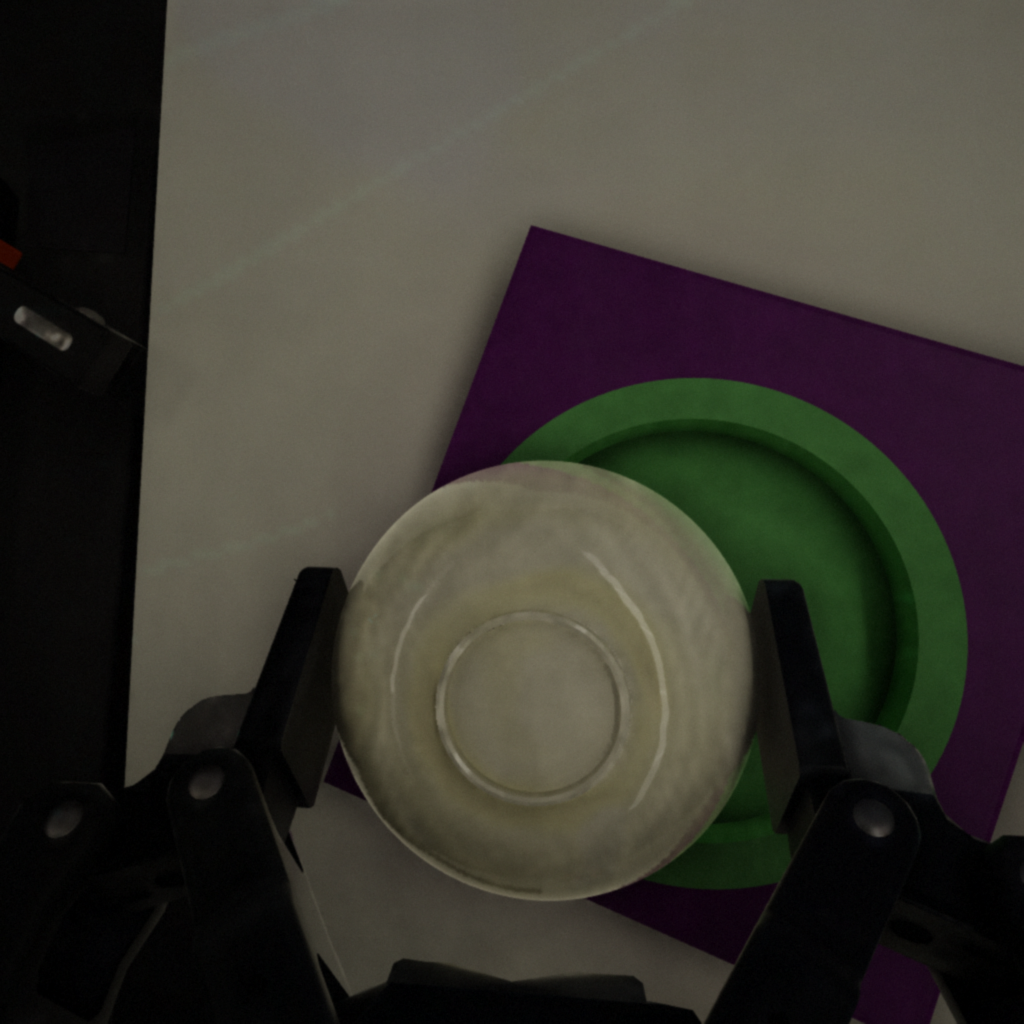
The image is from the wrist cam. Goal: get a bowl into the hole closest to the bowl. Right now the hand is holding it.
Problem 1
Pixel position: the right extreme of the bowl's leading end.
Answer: [760, 669]
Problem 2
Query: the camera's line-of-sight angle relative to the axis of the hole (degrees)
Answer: 5°
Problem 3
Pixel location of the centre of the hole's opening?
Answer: [691, 625]
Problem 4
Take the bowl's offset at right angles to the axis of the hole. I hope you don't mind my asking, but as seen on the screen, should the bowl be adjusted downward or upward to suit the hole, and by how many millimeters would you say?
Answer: Upward, 8 mm
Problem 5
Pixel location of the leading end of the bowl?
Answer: [543, 668]
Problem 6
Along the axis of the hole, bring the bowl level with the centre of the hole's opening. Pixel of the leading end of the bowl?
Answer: [549, 662]
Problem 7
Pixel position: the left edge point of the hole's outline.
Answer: [481, 624]
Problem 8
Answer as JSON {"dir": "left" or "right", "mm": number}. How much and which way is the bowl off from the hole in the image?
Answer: {"dir": "left", "mm": 29}
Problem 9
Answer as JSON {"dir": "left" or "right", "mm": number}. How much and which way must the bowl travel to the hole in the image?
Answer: {"dir": "right", "mm": 29}
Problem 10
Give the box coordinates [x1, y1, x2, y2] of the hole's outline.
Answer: [483, 419, 918, 842]
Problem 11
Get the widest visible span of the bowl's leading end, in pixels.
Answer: 427 px
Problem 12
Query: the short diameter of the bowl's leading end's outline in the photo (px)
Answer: 413 px
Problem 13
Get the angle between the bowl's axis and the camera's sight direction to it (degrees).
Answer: 8°
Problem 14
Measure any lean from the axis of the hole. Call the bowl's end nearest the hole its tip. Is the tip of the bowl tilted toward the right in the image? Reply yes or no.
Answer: no
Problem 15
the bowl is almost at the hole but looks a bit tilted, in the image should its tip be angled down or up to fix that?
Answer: its tip should be angled down.
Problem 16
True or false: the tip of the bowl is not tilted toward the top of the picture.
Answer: False
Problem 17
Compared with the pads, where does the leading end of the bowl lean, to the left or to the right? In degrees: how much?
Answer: 0°
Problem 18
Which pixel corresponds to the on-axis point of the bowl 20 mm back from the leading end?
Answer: [537, 684]
